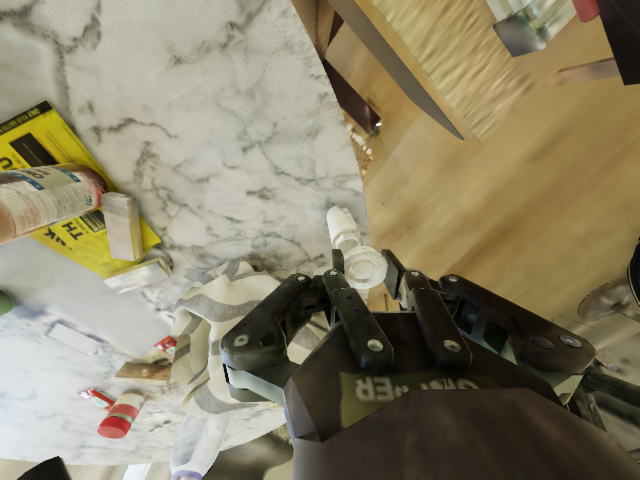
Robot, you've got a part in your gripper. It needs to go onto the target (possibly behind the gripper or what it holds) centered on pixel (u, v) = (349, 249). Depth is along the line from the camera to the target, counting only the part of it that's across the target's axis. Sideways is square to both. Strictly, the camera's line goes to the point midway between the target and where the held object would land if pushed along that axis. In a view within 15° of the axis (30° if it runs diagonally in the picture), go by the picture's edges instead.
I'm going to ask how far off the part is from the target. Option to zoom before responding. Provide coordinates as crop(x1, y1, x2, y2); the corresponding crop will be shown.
crop(320, 200, 420, 300)
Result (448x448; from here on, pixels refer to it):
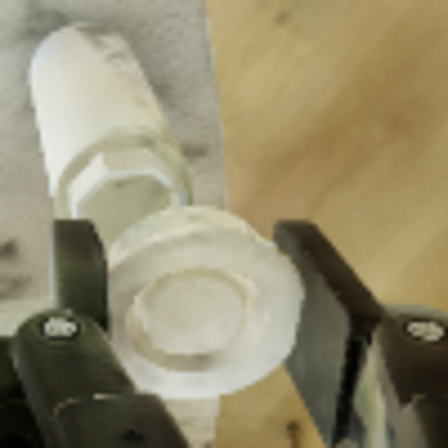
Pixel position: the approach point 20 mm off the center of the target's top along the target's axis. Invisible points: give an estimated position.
(150, 276)
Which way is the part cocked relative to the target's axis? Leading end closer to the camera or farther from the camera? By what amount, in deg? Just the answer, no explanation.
closer, 4 degrees
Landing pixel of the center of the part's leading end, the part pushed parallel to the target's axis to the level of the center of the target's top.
(160, 212)
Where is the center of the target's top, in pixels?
(131, 220)
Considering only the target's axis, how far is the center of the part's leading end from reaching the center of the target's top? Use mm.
22 mm
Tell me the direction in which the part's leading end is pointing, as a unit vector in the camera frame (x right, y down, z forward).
[0.01, -0.54, 0.84]
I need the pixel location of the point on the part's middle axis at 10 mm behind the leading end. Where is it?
(193, 312)
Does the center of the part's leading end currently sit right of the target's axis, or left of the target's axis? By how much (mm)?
right, 6 mm
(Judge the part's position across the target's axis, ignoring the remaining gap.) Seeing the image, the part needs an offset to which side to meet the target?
The left
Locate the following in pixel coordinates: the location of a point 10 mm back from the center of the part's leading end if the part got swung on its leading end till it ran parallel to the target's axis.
(197, 307)
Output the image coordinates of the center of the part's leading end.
(184, 274)
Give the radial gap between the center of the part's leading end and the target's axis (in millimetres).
6 mm
